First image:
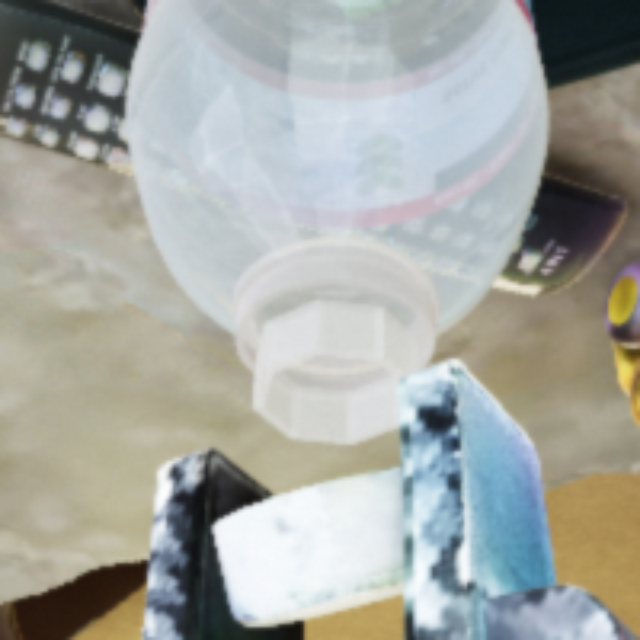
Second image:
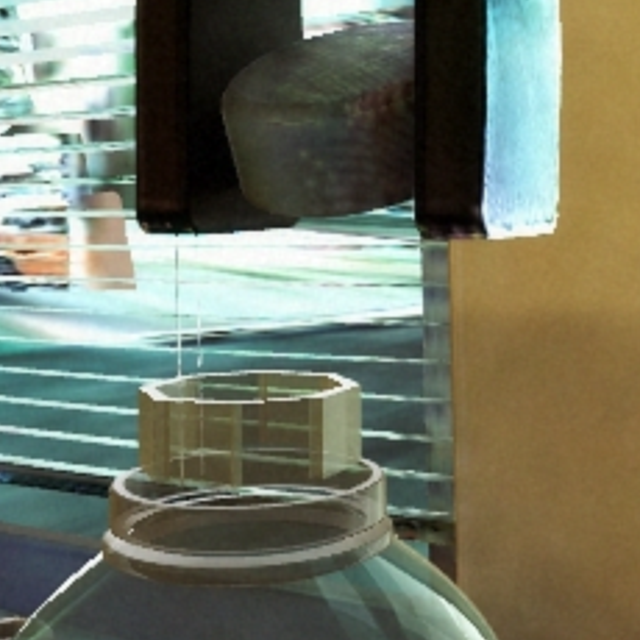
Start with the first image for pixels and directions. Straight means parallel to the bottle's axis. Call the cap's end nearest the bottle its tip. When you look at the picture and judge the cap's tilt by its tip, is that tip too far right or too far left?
The tip is too far left.
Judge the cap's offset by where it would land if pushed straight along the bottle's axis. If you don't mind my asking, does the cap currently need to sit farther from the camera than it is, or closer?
farther
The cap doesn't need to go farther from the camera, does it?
Yes, it does.
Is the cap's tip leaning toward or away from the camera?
It's leaning toward the camera.
